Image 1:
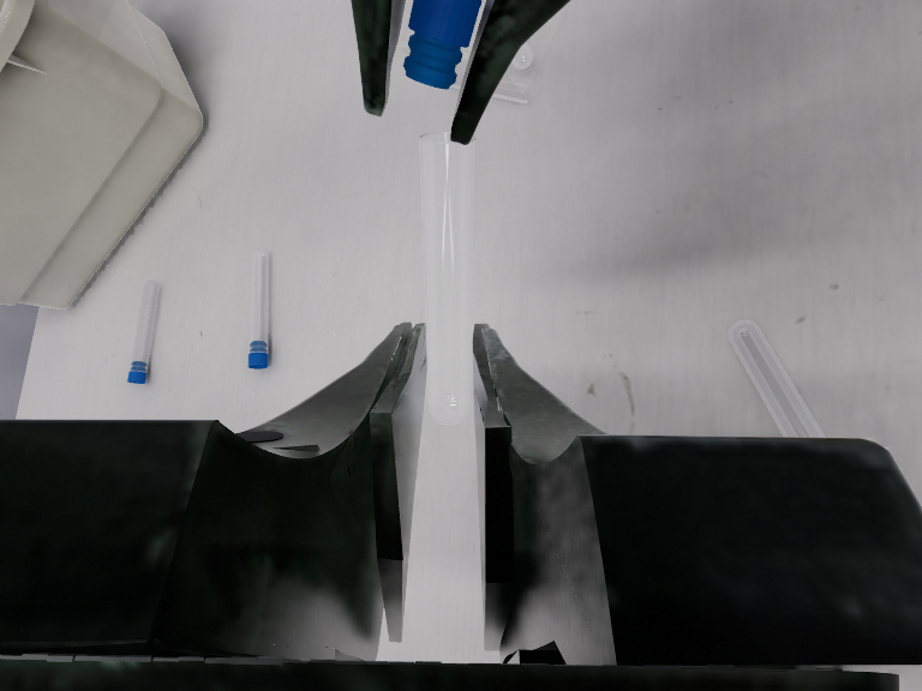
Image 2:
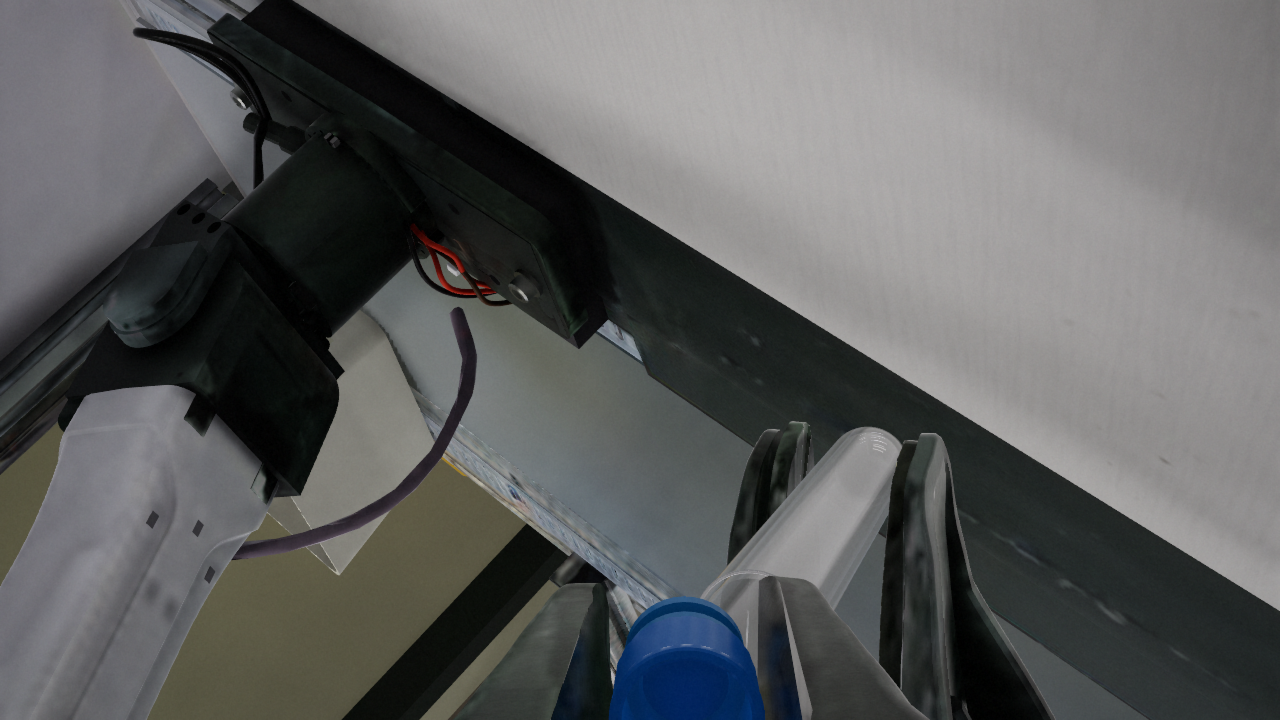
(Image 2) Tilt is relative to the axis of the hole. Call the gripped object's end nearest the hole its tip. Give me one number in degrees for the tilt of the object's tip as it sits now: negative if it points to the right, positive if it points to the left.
+16°

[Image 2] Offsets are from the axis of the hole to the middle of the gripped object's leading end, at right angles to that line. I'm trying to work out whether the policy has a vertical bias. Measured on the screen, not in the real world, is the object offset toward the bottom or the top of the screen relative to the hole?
Top

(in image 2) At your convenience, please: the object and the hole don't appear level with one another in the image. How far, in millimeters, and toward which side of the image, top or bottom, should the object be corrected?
Toward the bottom, 1.4 mm

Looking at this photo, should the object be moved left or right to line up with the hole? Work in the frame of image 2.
It should be moved right.

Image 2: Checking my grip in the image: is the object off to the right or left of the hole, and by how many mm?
Left, 4.0 mm
